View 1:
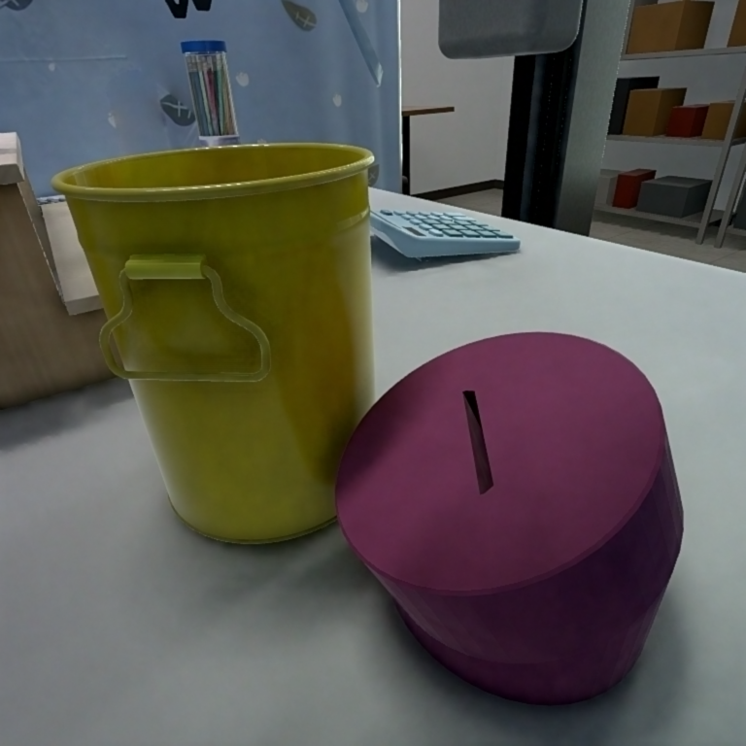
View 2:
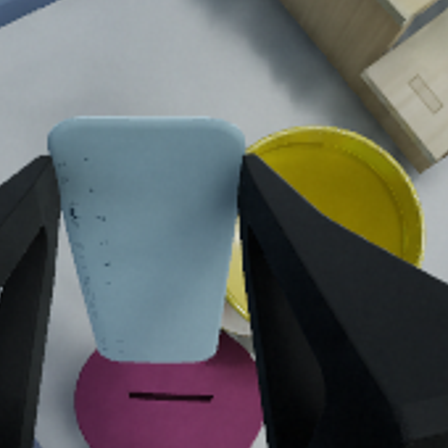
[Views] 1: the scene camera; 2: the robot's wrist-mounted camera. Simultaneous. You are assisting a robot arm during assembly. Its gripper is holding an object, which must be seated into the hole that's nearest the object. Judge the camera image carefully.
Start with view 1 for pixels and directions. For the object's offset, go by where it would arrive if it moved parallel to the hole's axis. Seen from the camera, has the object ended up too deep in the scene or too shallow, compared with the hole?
Too shallow

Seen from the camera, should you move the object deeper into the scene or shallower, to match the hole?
Deeper

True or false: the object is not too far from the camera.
True

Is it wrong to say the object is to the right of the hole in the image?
No

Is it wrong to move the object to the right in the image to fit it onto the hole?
Yes

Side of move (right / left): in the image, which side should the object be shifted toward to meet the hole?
Left
